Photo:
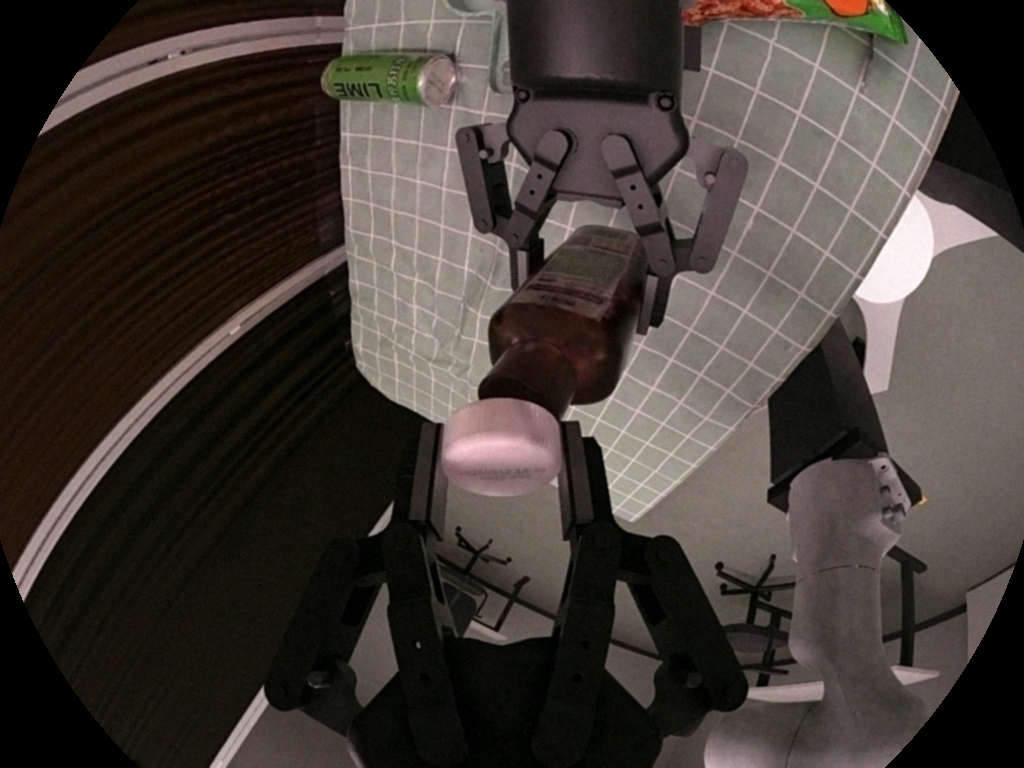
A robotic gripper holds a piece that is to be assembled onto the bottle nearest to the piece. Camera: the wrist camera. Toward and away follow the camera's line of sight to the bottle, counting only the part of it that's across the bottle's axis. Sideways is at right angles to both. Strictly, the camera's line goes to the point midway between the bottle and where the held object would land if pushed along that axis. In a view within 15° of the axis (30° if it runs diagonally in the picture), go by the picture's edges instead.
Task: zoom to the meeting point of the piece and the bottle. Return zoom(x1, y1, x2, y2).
zoom(400, 330, 590, 520)
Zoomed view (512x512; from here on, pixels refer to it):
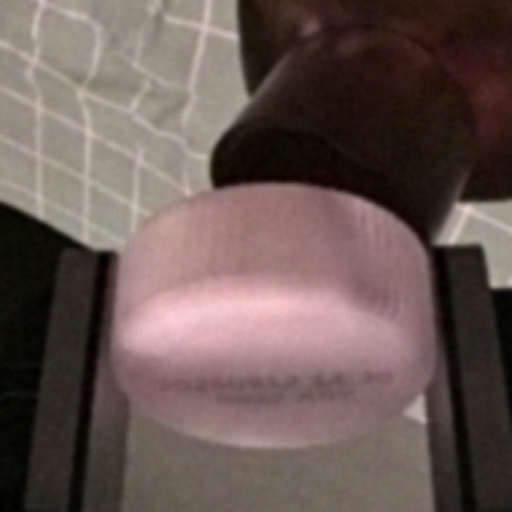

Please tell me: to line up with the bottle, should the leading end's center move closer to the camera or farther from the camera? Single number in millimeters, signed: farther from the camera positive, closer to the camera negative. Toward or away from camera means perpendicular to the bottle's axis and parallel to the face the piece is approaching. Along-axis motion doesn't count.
0.4

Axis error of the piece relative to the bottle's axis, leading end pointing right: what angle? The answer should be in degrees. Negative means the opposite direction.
-26

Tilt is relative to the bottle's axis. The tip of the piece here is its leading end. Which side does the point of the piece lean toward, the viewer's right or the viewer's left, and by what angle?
The viewer's left, 26°

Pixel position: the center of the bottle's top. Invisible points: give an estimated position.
(315, 213)

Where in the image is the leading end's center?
(273, 279)

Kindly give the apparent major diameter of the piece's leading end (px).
310

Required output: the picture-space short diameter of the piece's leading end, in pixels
176

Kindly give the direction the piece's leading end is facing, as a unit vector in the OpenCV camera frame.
[-0.02, -0.75, 0.66]

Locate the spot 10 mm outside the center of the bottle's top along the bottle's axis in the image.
(283, 263)

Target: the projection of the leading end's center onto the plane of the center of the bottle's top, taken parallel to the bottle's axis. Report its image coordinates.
(316, 212)
